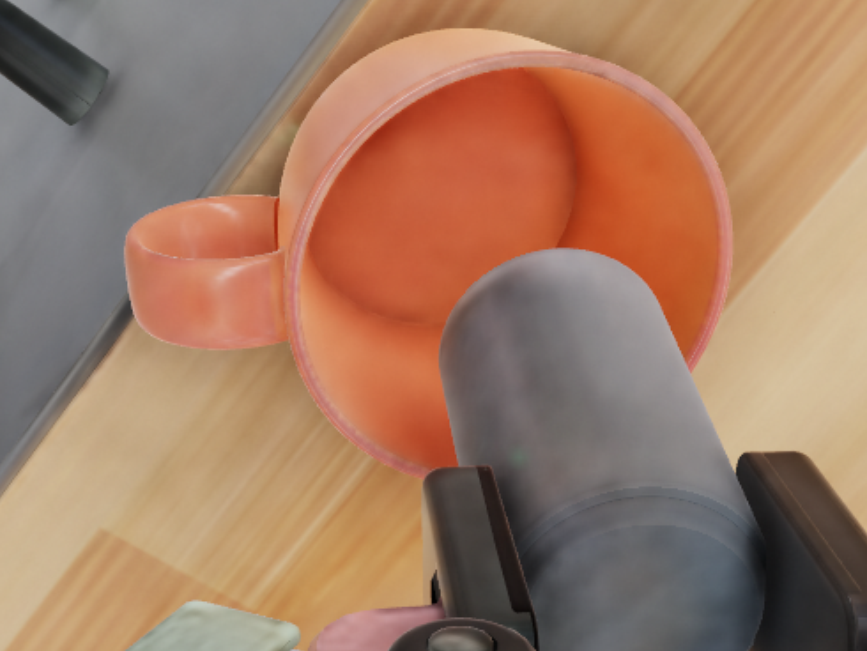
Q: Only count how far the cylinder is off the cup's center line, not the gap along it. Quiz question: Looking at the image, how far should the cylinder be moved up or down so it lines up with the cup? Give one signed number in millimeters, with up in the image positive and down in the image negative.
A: +6 mm
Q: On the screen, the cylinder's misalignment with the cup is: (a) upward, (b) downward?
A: (b) downward
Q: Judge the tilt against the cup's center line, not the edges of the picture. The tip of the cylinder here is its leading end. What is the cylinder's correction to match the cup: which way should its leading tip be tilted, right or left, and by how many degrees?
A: Left, 8 degrees
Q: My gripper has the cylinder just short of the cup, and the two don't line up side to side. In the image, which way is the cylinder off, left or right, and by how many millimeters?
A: Right, 3 mm
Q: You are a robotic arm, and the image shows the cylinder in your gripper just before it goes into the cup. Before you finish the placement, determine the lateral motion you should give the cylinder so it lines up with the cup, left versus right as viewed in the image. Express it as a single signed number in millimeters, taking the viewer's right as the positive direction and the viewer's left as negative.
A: -3 mm
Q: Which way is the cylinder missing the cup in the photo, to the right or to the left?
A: It's missing it to the right.
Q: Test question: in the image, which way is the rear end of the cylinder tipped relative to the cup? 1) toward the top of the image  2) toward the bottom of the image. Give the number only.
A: 2
